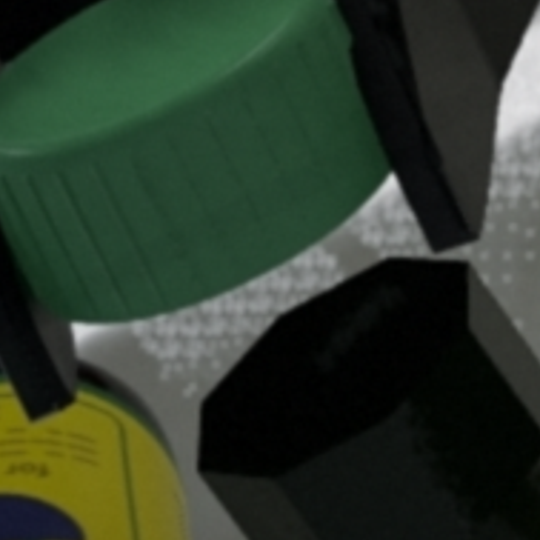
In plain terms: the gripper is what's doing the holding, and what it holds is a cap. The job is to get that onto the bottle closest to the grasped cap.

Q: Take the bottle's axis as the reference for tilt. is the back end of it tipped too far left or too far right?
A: right
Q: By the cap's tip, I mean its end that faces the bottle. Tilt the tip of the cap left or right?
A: Right
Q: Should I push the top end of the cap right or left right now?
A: Left
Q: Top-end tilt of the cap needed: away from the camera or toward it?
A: The top end needs tilting 3.3° toward the camera.
